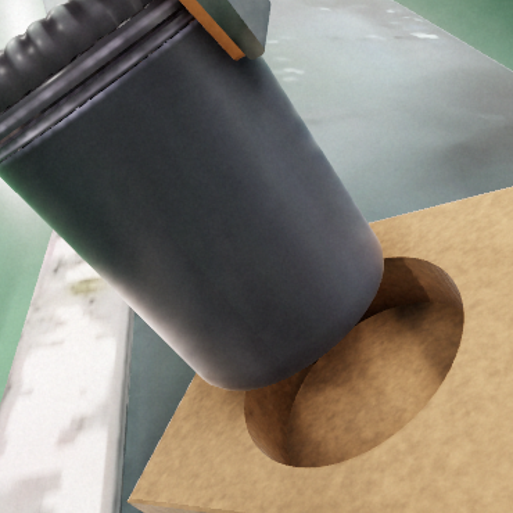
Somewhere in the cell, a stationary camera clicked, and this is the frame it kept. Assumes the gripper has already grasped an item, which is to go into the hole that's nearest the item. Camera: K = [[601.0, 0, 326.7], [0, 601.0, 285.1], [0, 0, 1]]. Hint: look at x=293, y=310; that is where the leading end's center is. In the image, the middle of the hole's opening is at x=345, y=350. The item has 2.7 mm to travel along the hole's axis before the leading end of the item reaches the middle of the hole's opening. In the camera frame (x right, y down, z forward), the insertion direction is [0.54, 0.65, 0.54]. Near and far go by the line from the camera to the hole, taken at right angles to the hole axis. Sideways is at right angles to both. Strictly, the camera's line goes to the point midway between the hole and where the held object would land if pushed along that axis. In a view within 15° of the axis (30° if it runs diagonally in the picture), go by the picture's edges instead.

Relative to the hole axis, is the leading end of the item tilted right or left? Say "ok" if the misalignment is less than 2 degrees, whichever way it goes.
left
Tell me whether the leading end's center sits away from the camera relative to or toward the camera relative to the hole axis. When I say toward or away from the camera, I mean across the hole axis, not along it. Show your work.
Leading end at x=293, y=310, hole at x=345, y=350
Gap along the axis ≈ 2.7 mm
Pushed straight in, it lands at x=299, y=316
Its miss has a component of 56.4 px away from the camera
Scale that way ≈ 2.22 px/mm
Offset = 56.4 / 2.22 = 25.4 mm
Answer: away
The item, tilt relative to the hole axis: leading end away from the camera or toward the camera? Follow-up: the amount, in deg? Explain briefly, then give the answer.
If it were straight, the item would be seen about 58° from end-on
It's seen about 62° from end-on
Its back end leans 62 - 58 = 4° away from the camera, so its leading end points toward the camera
Answer: toward, 4 degrees
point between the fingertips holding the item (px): x=138, y=107
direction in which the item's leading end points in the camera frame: [0.53, 0.71, 0.47]
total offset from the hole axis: 25.6 mm
